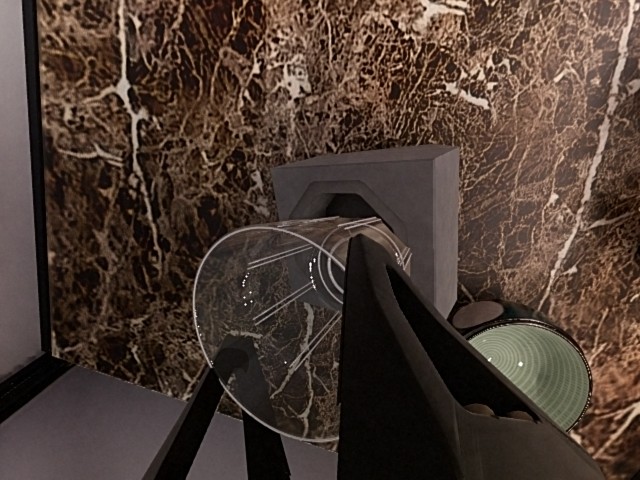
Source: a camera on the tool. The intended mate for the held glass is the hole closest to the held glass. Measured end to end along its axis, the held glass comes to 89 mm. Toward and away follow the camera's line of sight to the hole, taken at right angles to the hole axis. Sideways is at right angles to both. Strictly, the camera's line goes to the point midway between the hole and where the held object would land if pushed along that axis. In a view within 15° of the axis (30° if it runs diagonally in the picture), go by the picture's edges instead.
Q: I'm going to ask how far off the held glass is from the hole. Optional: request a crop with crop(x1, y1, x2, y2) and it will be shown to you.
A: crop(180, 90, 570, 480)
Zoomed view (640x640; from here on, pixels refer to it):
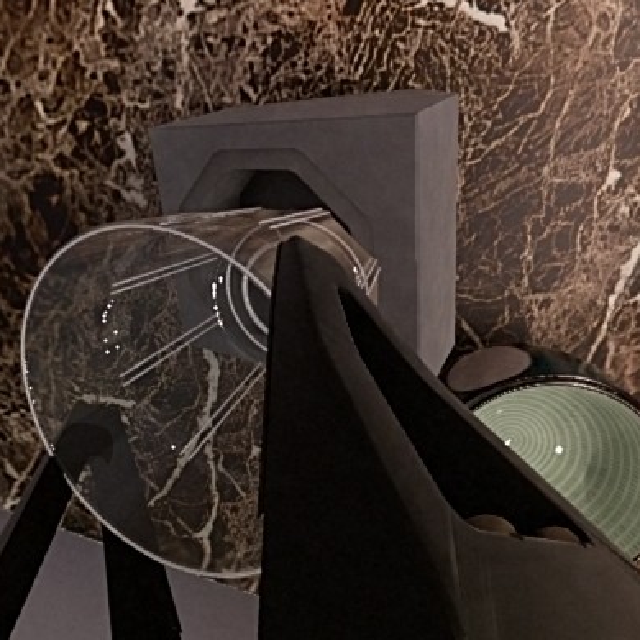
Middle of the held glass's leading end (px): [293, 291]
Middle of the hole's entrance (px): [267, 259]
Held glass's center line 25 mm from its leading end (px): [267, 313]
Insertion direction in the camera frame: [0.58, -0.34, 0.74]
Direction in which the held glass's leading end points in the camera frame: [0.45, -0.21, 0.87]
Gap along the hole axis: 8.4 mm
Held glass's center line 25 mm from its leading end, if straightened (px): [257, 321]
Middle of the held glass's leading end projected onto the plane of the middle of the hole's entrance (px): [304, 282]
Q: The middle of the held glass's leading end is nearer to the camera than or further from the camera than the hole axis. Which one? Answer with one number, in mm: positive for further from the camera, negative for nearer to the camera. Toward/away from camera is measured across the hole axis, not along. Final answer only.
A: -7.4
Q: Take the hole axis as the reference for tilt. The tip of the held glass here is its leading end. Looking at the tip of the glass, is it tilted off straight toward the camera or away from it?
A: Away
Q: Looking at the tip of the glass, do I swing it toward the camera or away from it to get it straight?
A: Toward
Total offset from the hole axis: 17.7 mm
